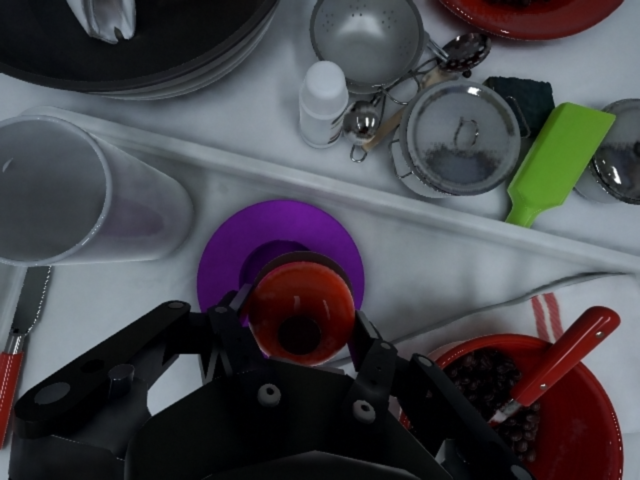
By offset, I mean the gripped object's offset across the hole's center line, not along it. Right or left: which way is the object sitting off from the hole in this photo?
right
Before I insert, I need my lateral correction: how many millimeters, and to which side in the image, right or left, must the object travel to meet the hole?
19 mm, left
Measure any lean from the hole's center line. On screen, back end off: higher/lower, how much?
Lower, 15.9°
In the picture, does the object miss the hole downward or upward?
It misses downward in the picture.
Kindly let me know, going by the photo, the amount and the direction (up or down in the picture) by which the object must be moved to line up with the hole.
Up, 8 mm
